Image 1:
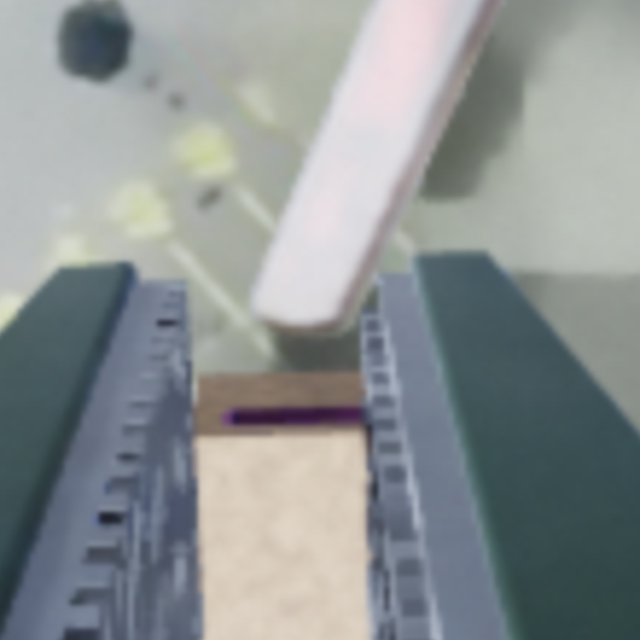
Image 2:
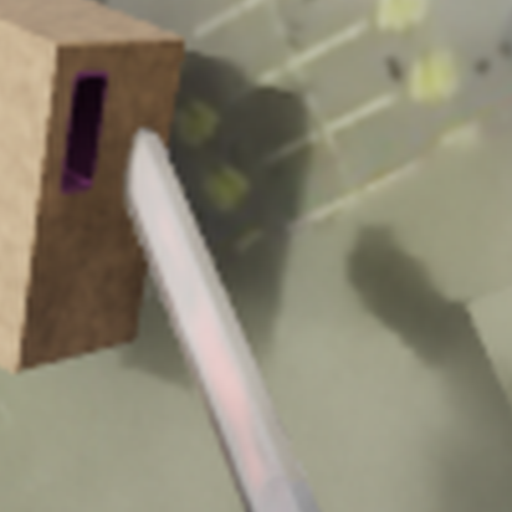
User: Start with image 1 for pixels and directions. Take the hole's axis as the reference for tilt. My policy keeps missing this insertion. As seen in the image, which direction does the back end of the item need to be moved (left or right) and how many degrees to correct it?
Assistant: Left, 19 degrees
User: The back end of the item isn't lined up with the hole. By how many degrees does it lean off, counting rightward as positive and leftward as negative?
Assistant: +19°
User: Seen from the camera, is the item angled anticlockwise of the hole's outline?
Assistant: Yes
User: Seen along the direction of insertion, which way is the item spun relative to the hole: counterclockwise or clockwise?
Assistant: It's spun counterclockwise.
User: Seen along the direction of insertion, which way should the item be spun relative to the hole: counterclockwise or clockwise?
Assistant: It should be spun clockwise.
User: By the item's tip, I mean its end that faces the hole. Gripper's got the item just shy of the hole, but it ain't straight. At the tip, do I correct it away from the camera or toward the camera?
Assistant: Toward
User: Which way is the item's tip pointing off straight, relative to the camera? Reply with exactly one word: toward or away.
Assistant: away
